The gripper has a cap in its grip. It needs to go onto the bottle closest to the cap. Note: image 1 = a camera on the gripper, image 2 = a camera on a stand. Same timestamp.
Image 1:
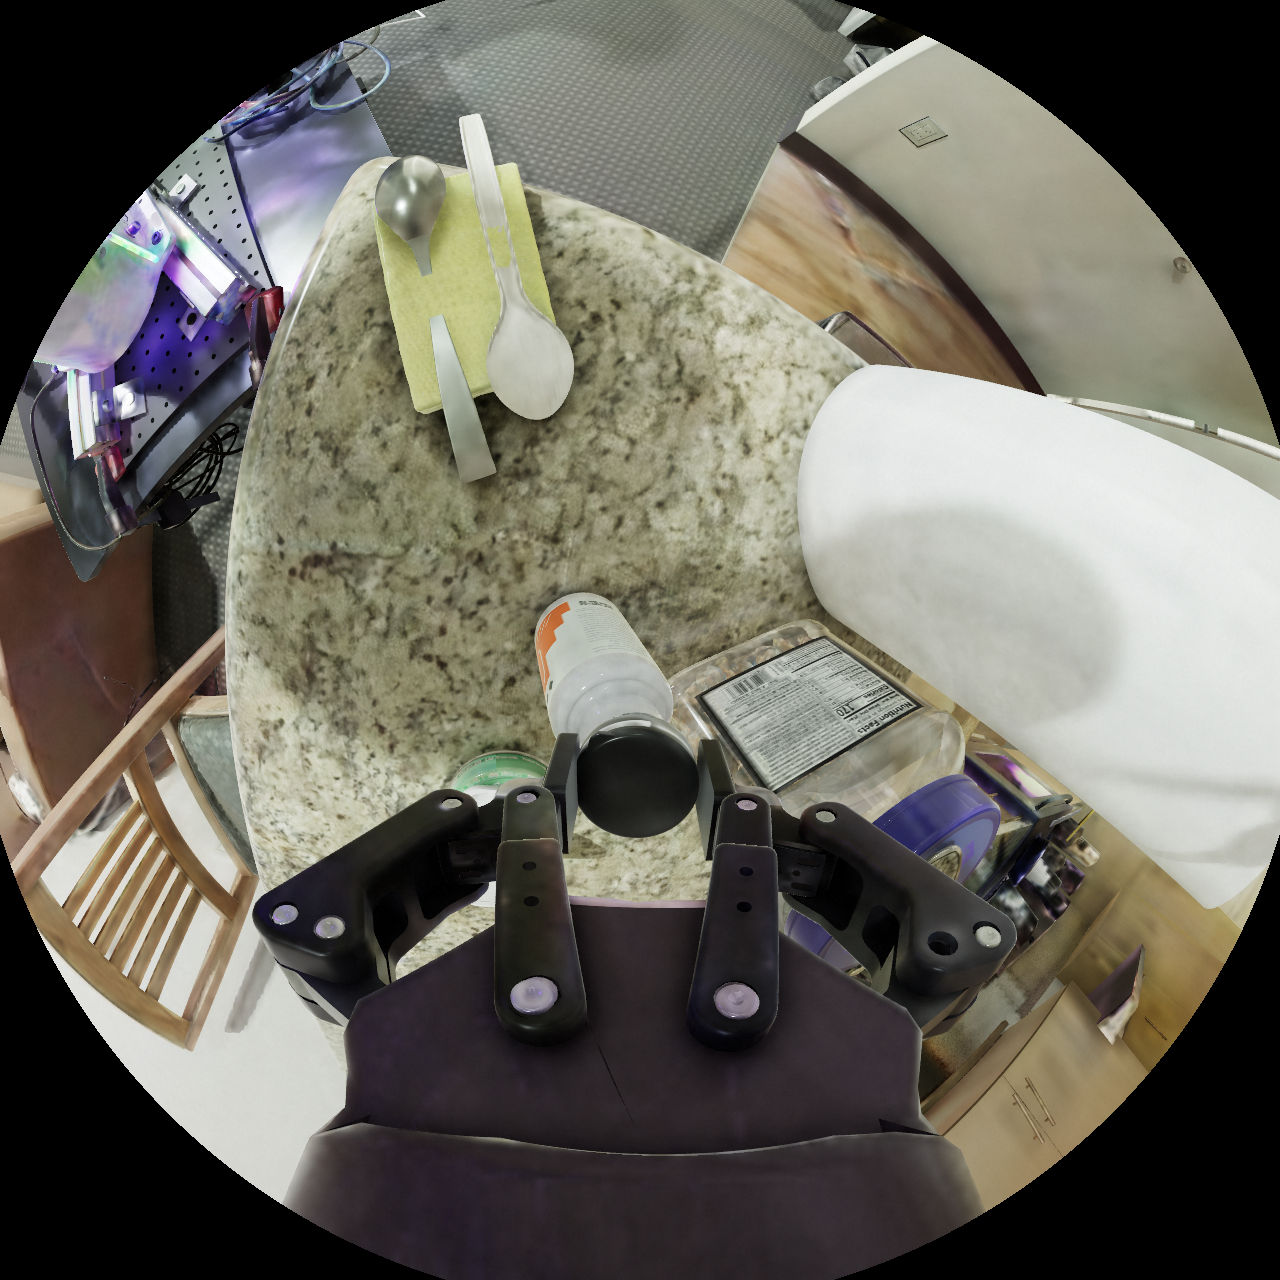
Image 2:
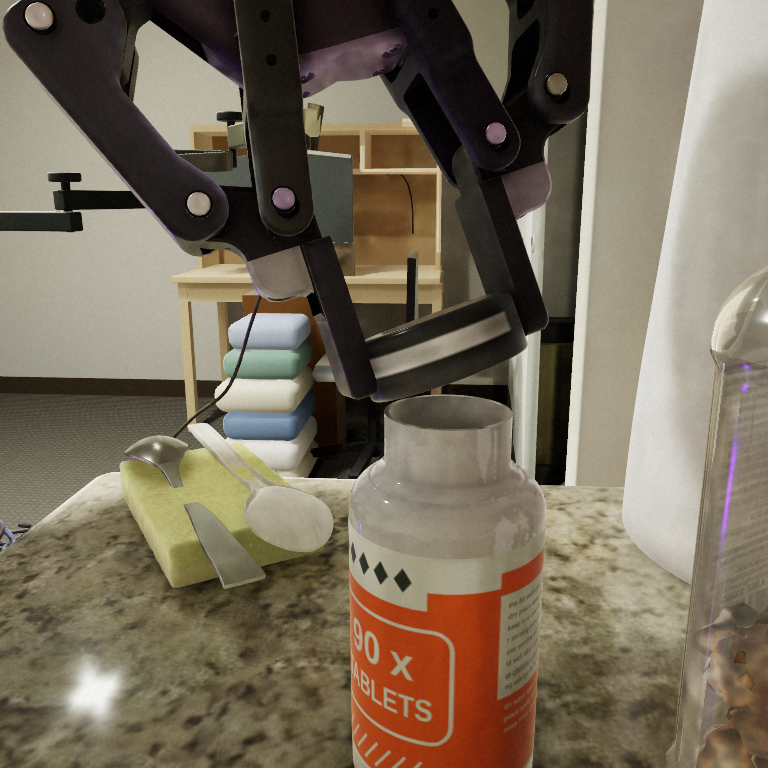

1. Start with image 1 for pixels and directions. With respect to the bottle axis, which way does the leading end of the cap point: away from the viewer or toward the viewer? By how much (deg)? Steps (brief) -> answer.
Leading end at [636, 768]
10 mm back along its center line: [635, 782]
If it were straight, that would be at [644, 787]
The difference has a component of 6.6 px toward the viewer
At about 2.17 px/mm, that's 6.6 / 2.17 = 3.0 mm
Its tail end leans asin(3.0 / 10) = 17° that way, so its leading end points away from the viewer
=> Away, 17°
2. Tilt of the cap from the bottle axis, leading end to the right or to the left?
Right
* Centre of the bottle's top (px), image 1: [628, 749]
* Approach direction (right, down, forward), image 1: [-0.28, -0.41, 0.87]
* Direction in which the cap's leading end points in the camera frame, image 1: [0.02, -0.20, 0.98]
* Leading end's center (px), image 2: [449, 373]
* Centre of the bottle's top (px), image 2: [447, 411]
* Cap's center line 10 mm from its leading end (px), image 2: [435, 334]
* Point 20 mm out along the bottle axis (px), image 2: [449, 331]
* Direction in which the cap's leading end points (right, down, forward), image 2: [0.34, 0.93, 0.09]
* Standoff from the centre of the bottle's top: 9.8 mm
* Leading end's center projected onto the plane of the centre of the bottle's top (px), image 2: [448, 411]
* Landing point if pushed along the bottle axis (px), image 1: [628, 751]
